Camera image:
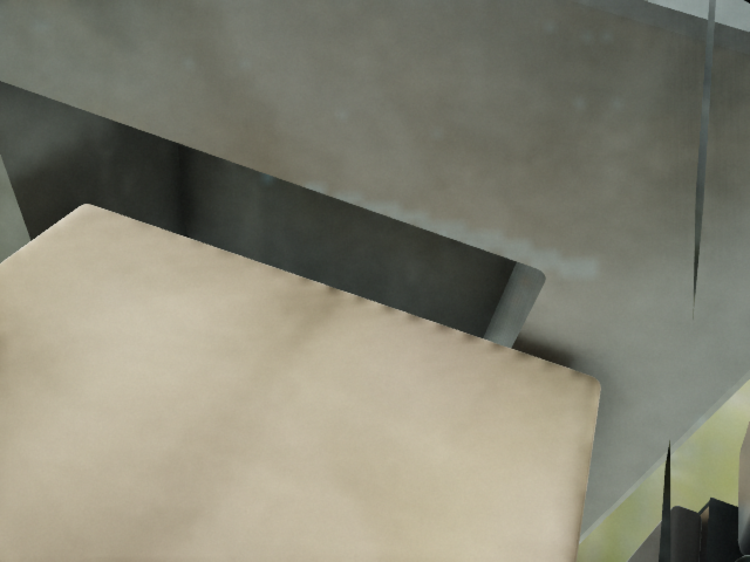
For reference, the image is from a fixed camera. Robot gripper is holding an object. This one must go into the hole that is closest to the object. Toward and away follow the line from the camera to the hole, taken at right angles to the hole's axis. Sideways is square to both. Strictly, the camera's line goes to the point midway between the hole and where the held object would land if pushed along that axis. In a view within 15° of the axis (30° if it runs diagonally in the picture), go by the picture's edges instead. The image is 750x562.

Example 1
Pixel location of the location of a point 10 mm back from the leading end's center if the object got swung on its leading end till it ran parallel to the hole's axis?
(272,520)
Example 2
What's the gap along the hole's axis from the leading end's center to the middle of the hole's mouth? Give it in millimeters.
7.2 mm
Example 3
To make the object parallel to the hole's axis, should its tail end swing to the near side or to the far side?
Far side
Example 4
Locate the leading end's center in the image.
(304,452)
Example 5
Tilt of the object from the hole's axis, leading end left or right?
Right
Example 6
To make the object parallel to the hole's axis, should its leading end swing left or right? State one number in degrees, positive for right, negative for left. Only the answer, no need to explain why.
-4.6
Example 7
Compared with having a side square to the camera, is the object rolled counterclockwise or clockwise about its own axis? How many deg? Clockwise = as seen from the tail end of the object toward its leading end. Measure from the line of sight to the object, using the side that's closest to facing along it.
13.8° counterclockwise
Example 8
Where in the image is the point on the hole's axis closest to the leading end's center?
(221,384)
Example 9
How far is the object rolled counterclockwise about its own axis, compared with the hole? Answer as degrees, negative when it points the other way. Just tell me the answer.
3.8
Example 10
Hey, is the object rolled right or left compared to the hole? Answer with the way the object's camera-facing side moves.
Left
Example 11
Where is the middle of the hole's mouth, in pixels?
(246,341)
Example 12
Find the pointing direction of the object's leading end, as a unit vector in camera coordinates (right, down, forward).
[0.34, -0.55, 0.76]
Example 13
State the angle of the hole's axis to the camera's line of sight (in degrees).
59.8
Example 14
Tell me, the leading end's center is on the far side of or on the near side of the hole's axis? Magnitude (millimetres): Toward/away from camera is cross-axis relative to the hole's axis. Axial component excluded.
6.8 mm to the far side
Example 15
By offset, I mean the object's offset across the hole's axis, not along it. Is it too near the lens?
No
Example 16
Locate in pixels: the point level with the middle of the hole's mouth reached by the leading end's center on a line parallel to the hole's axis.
(324,409)
